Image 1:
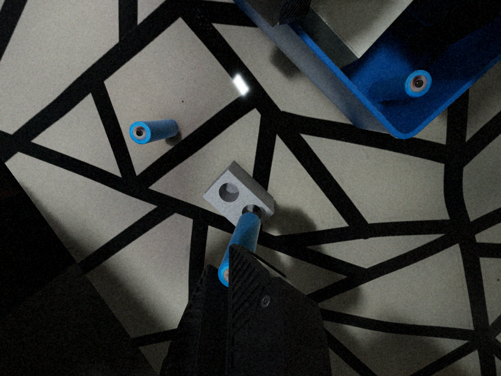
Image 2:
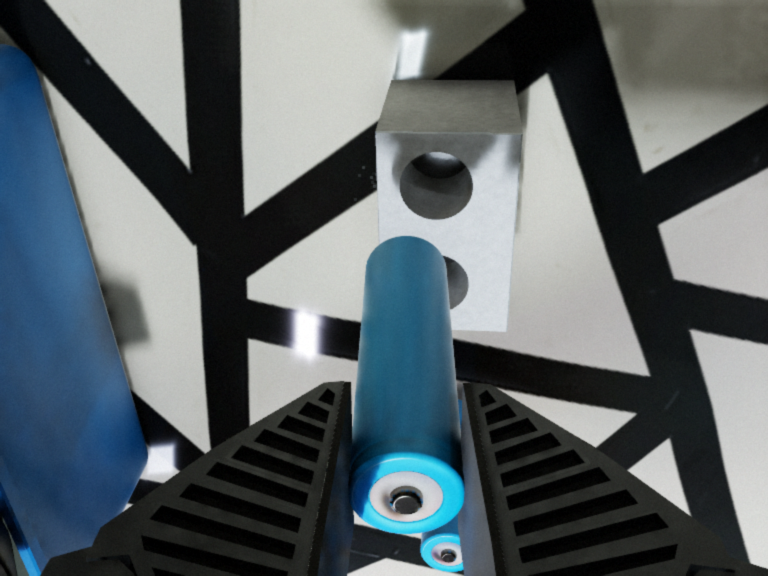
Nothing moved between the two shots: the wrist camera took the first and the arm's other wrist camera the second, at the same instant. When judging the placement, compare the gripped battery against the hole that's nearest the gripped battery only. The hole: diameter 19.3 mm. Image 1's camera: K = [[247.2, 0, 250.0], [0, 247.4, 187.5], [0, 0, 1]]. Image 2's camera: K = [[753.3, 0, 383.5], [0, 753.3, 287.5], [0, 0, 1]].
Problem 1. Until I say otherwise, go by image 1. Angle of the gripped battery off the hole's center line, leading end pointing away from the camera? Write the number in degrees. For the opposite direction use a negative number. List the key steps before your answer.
If it were straight, the gripped battery would be seen about 25° from end-on
It's seen about 28° from end-on
Its rear end leans 28 - 25 = 3° further from the camera, so its leading end points nearer to the camera
Final answer: -3
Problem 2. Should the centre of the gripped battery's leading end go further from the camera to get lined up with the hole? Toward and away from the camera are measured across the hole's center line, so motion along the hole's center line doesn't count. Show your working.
Image 1: leading end at (249, 222), hole at (251, 213)
Image 2: leading end at (405, 269), hole at (436, 186)
Let g be the gap along the axis, d the offset away from image 1's camera, and s the offset to the right in image 1
s ≈ -0.8 mm
In image 1 it looks 7.3 mm out along the axis: 0.4 g + 0.92 d = 7.3
In image 2 it looks 19.2 mm out along the axis: 0.41 g - 0.59 d - 0.7 s = 19.2
Solving: g = 35.0 mm, d = -7.3 mm
Final answer: yes
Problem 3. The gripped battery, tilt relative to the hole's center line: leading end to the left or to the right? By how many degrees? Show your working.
Leading end at (249, 222)
30 mm back along its center line: (243, 241)
If it were straight, that would be at (246, 240)
The difference has a component of 2.8 px to the left
At about 1.42 px/mm, that's 2.8 / 1.42 = 2.0 mm
Its rear end leans asin(2.0 / 30) = 4° that way, so its leading end points to the right
Final answer: 4° right
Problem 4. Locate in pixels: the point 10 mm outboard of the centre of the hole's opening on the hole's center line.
(251, 217)
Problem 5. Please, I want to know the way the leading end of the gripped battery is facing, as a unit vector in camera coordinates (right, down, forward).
[0.13, -0.33, 0.94]
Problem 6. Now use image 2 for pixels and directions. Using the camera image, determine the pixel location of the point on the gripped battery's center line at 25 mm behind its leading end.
(406, 335)
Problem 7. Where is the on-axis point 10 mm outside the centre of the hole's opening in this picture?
(434, 203)
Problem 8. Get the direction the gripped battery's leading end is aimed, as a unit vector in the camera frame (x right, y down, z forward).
[0.02, -0.55, 0.84]
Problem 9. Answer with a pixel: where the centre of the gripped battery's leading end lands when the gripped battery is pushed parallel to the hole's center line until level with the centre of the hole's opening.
(415, 203)
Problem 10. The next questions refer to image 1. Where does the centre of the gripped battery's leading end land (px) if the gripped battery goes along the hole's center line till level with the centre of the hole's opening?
(252, 206)
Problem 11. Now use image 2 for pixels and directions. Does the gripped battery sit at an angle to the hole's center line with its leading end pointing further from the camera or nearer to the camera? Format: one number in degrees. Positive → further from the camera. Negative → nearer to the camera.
-1
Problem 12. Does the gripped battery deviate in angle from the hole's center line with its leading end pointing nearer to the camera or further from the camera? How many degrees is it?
1° nearer
